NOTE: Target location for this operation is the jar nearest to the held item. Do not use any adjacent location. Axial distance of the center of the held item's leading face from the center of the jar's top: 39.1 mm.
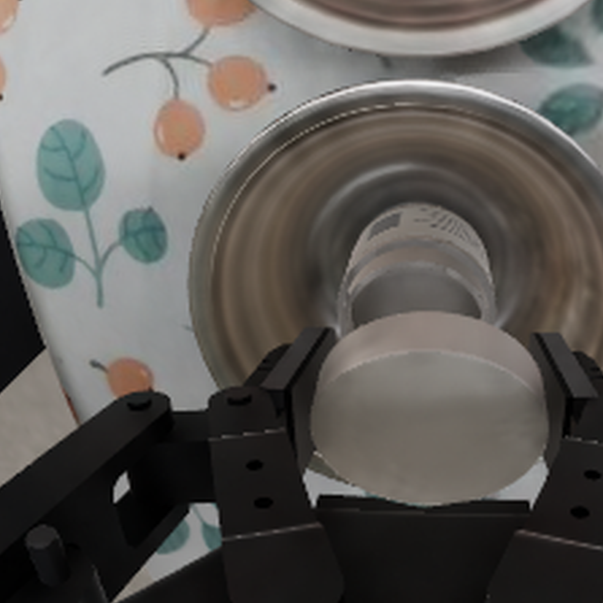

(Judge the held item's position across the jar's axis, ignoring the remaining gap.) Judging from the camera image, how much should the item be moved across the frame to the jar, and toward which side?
4.5 mm toward the left

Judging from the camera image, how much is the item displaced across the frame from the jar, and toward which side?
4.5 mm toward the right

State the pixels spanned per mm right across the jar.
3.5

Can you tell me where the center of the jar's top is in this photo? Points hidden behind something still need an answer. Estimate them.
(415, 331)

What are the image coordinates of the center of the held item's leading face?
(430, 398)

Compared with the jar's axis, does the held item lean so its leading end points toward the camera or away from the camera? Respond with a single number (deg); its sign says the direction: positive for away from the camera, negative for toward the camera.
-13

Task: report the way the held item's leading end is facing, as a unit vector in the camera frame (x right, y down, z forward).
[0.01, -0.56, 0.83]

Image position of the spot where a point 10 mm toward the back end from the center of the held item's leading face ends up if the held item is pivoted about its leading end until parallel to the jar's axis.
(429, 424)

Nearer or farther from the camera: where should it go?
farther

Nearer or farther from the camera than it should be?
nearer
